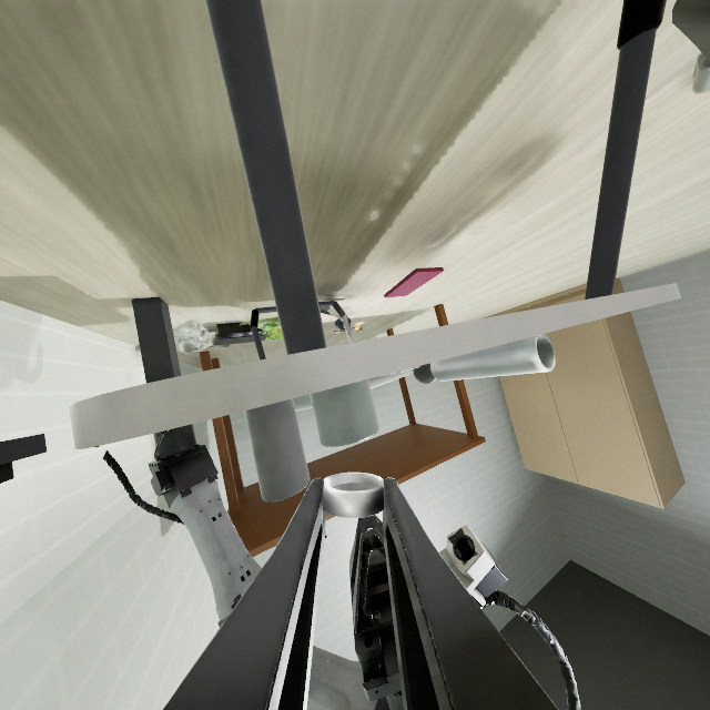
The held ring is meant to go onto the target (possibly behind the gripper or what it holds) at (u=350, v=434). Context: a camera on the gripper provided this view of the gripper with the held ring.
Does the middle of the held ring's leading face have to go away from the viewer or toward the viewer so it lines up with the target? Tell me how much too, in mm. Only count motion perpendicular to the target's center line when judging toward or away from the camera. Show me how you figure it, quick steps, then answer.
Leading end at (353, 481), target at (350, 434)
Gap along the axis ≈ 17.4 mm
Pushed straight on, it lands at (343, 438)
Its miss has a component of 2.1 px toward the viewer
Scale that way ≈ 0.65 px/mm
Offset = 2.1 / 0.65 = 3.2 mm
Answer: away, 3.2 mm
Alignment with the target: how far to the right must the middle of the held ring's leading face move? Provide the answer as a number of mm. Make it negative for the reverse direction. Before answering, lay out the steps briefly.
Leading end at (353, 481), target at (350, 434)
Gap along the axis ≈ 17.4 mm
Pushed straight on, it lands at (343, 438)
Its miss has a component of 7.1 px to the left
Scale that way ≈ 2.4 px/mm
Offset = 7.1 / 2.4 = 3.0 mm
Answer: +3.0
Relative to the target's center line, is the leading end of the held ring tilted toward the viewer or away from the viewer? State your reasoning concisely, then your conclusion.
Leading end at (353, 481)
10 mm back along its center line: (353, 508)
If it were straight, that would be at (359, 506)
The difference has a component of 1.8 px toward the viewer
At about 1.45 px/mm, that's 1.8 / 1.45 = 1.2 mm
Its rear end leans asin(1.2 / 10) = 7° that way, so its leading end points away from the viewer
Answer: away
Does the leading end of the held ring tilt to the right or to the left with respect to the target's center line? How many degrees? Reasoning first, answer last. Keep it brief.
Leading end at (353, 481)
10 mm back along its center line: (353, 508)
If it were straight, that would be at (359, 506)
The difference has a component of 6.1 px to the left
At about 2.52 px/mm, that's 6.1 / 2.52 = 2.4 mm
Its rear end leans asin(2.4 / 10) = 14° that way, so its leading end points to the right
Answer: right, 14 degrees
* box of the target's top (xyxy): [320, 424, 379, 447]
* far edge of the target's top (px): (348, 427)
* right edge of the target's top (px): (379, 426)
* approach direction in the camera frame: [-0.23, -0.97, 0.07]
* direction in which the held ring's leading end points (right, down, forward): [0.00, -0.98, 0.22]
